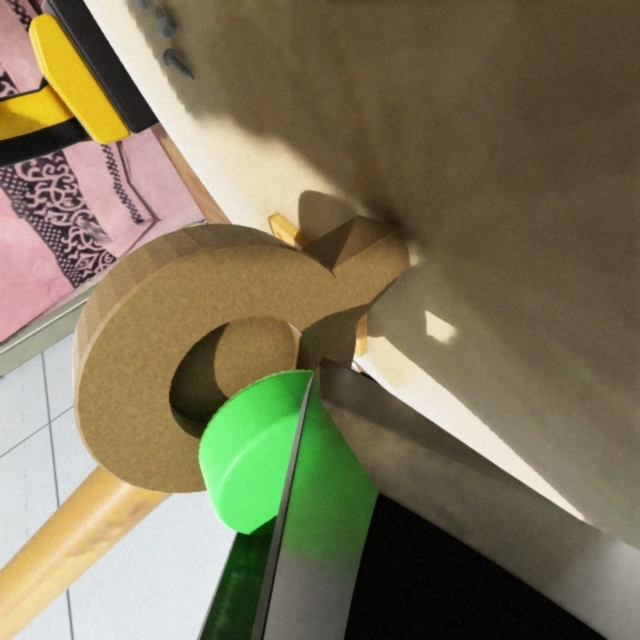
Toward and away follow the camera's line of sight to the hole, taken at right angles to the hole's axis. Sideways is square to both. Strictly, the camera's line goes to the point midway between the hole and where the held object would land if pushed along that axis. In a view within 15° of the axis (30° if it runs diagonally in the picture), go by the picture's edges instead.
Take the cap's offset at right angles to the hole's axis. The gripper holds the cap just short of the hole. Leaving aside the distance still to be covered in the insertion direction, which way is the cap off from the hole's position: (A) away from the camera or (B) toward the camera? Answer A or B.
A

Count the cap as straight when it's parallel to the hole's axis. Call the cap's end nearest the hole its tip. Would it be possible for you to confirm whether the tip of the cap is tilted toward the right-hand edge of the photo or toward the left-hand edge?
It is tilted toward the right-hand edge.
